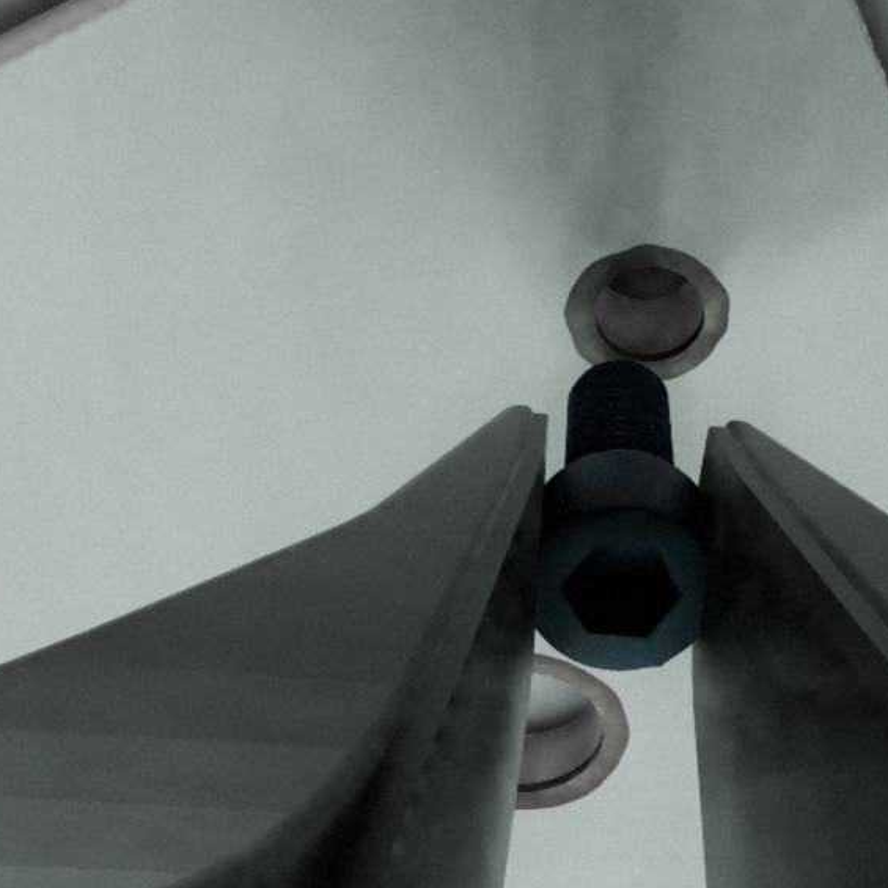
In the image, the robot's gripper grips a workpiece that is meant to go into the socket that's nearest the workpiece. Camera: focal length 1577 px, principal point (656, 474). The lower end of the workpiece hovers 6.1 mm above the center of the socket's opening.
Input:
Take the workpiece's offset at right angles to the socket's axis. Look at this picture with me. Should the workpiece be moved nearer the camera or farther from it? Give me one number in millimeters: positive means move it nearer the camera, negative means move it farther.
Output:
+4 mm
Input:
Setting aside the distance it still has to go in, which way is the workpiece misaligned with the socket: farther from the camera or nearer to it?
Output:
Farther
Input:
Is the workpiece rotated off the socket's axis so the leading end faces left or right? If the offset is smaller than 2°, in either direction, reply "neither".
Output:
neither
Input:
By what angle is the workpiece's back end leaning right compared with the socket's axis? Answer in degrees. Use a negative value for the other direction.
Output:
0
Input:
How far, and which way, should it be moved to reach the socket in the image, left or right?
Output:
3 mm right
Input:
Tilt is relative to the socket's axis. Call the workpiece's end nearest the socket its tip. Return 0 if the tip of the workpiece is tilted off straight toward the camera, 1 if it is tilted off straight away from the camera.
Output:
1
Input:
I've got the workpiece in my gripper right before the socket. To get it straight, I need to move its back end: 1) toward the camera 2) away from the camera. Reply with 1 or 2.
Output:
2
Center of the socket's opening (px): (649, 315)
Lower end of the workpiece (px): (618, 404)
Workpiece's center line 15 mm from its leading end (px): (619, 493)
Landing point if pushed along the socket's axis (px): (616, 362)
